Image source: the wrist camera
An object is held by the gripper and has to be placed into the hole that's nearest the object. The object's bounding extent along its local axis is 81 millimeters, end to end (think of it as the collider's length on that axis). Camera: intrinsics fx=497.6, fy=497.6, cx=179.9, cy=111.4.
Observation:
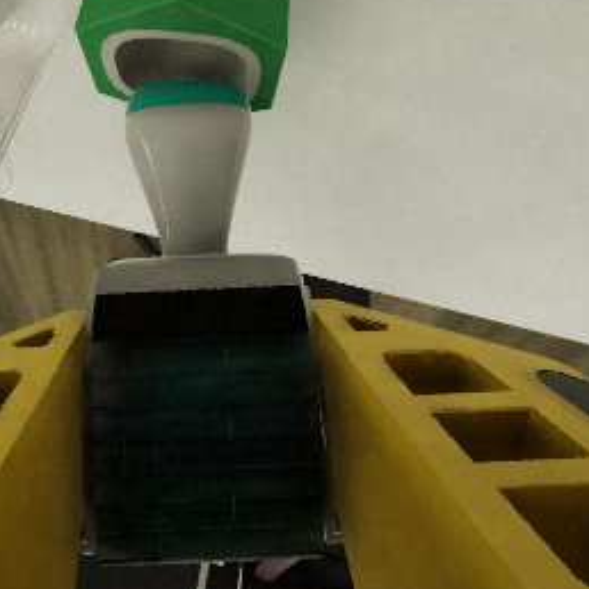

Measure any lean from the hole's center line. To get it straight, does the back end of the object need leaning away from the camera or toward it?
Away from the camera
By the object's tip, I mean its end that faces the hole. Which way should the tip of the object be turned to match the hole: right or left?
Right
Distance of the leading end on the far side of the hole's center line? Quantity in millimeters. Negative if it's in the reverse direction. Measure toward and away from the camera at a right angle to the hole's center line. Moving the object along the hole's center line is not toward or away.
4.9
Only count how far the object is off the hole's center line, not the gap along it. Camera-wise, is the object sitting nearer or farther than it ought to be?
farther
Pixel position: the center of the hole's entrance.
(180, 73)
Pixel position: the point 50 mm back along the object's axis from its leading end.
(199, 337)
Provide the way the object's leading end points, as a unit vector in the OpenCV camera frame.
[-0.04, -0.88, 0.48]
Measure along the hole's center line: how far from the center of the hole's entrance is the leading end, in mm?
2.2 mm
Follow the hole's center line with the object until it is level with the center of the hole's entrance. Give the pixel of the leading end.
(188, 86)
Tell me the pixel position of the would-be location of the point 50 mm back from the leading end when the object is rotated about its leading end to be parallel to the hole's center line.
(150, 335)
